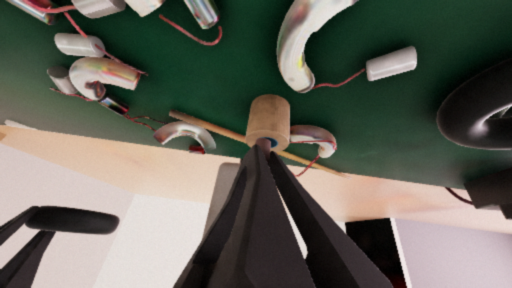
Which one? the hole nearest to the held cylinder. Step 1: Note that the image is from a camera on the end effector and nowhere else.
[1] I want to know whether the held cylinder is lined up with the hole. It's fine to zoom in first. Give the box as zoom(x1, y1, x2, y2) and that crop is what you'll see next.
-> zoom(200, 80, 300, 180)
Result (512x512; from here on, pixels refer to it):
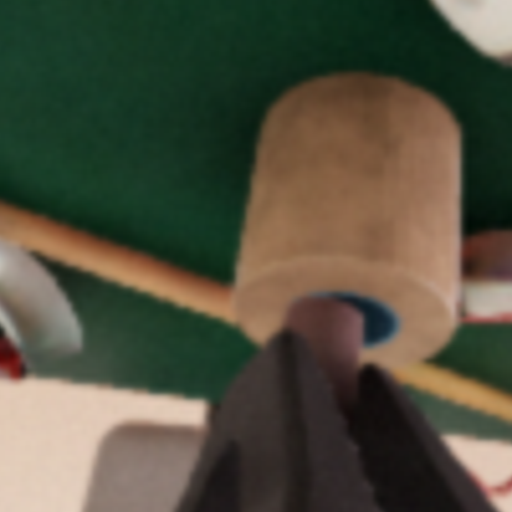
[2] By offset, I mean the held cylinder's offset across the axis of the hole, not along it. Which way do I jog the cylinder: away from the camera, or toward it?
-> away
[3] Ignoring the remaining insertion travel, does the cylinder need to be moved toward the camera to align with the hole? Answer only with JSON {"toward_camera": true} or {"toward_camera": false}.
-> {"toward_camera": false}
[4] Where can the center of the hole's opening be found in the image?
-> [342, 322]
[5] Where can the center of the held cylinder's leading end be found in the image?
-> [324, 316]
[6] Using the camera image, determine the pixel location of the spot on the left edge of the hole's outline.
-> [289, 316]
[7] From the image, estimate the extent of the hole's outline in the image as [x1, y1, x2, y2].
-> [289, 294, 395, 347]
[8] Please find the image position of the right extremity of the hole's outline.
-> [395, 327]
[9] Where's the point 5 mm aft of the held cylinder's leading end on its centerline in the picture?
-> [319, 347]
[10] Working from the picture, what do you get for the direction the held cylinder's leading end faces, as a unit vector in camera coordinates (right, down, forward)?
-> [0.15, -0.82, 0.55]
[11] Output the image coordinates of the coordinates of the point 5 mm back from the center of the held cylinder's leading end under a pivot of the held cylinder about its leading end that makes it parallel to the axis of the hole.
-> [320, 349]
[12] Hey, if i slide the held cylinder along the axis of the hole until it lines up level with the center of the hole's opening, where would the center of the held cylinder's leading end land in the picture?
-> [326, 299]
